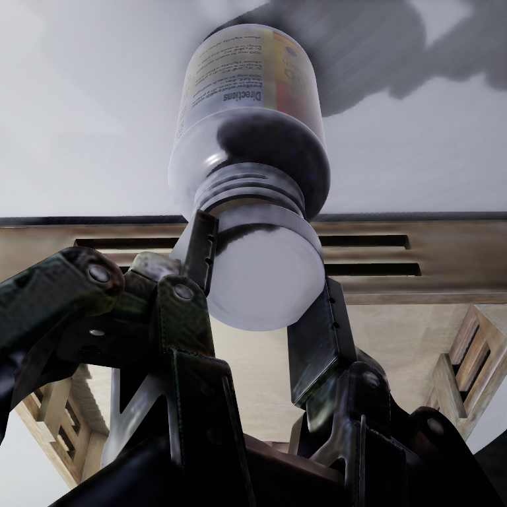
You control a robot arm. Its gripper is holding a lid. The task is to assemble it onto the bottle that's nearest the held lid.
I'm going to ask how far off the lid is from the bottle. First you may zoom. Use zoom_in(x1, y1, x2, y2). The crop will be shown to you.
zoom_in(150, 140, 370, 360)
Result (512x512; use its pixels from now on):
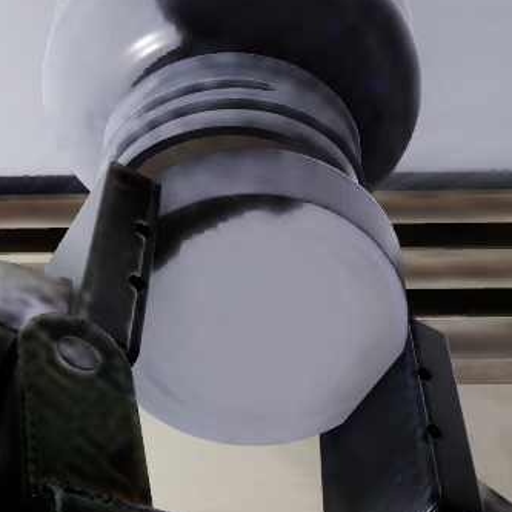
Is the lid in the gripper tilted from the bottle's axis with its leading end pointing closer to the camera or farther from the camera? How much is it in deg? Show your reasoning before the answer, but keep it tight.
Leading end at [252, 279]
10 mm back along its center line: [252, 323]
If it were straight, that would be at [253, 337]
The difference has a component of 11.7 px closer to the camera
At about 5.15 px/mm, that's 11.7 / 5.15 = 2.3 mm
Its rear end leans asin(2.3 / 10) = 13° that way, so its leading end points farther from the camera
Final answer: Farther, 13°
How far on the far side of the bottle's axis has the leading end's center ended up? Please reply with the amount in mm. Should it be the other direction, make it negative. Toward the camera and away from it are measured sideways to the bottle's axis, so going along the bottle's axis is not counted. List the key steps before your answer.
Leading end at [252, 279], bottle at [231, 225]
Gap along the axis ≈ 6.1 mm
Pushed straight on, it lands at [252, 247]
Its miss has a component of 22.1 px farther from the camera
Scale that way ≈ 5.24 px/mm
Offset = 22.1 / 5.24 = 4.2 mm
Final answer: 4.2
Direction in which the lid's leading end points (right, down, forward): [0.01, -0.54, 0.84]
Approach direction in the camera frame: [0.00, -0.72, 0.69]
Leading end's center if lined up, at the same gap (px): [231, 257]
